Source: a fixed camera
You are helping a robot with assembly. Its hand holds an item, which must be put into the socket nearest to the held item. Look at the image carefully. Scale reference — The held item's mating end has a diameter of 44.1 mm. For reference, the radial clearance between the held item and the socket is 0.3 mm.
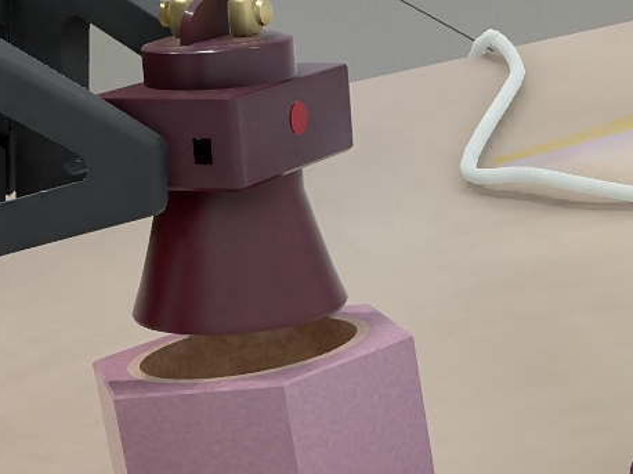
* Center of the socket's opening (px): (248, 347)
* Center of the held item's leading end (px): (240, 307)
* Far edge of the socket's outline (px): (244, 324)
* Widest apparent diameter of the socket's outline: 220 px
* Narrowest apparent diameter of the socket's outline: 49 px
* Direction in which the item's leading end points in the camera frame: [0.07, 0.97, 0.25]
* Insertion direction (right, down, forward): [0.15, 0.96, 0.23]
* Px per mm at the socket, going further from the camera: 1.1
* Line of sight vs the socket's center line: 77°
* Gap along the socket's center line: 0.0076 m
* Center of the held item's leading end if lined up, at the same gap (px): (242, 311)
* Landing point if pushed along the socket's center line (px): (246, 343)
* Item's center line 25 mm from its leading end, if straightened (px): (219, 188)
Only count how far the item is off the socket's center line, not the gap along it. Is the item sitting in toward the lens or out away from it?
out
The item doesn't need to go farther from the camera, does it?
No, it doesn't.
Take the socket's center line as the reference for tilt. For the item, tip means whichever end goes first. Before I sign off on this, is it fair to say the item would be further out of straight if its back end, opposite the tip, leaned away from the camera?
No
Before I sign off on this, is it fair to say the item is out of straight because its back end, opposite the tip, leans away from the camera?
No
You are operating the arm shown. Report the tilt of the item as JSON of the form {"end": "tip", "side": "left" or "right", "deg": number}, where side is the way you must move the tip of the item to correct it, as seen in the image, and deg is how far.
{"end": "tip", "side": "right", "deg": 5}
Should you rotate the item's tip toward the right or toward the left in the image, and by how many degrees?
Toward the right, 5°
